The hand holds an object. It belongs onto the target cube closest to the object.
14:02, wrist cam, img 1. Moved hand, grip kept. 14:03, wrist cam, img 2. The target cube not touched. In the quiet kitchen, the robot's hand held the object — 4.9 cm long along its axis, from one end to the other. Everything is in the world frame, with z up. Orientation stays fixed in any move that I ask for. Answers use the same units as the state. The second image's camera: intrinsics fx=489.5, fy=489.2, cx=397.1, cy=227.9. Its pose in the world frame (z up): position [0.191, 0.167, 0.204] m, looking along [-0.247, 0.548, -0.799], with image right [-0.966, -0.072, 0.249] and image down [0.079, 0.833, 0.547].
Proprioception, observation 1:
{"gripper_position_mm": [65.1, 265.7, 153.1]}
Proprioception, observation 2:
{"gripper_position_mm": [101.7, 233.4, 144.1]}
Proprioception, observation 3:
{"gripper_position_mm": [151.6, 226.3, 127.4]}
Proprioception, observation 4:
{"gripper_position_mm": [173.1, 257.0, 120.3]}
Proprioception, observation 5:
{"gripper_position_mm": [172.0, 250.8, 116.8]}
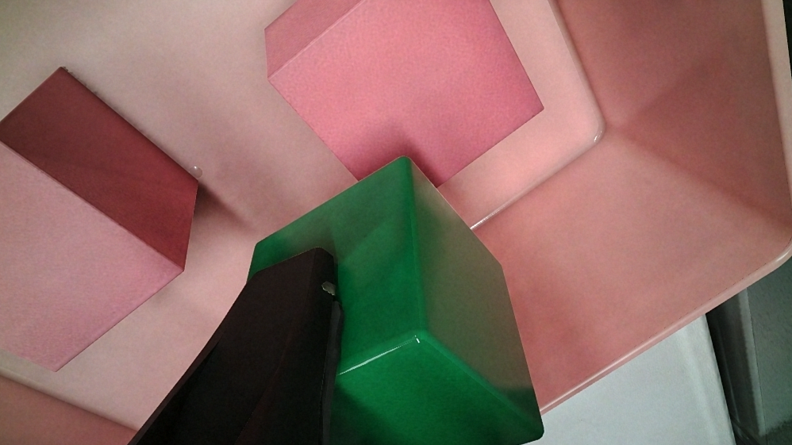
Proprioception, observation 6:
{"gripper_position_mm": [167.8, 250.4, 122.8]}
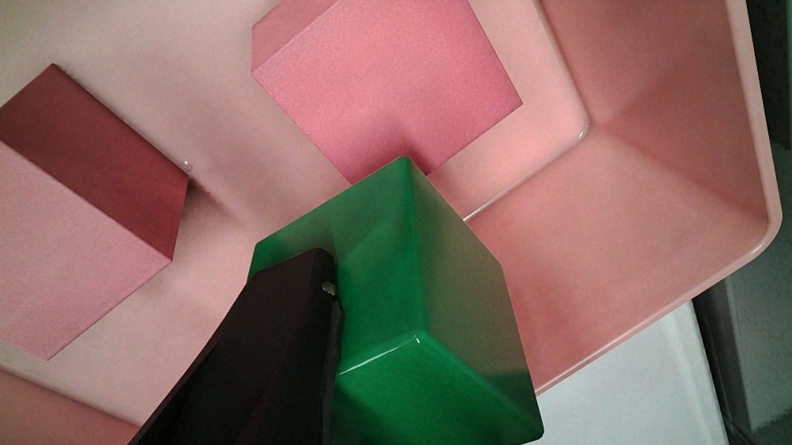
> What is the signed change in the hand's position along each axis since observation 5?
[-4.2, -0.4, 6.0]
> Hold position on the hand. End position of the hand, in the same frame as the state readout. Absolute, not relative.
[167.8, 250.4, 122.8]
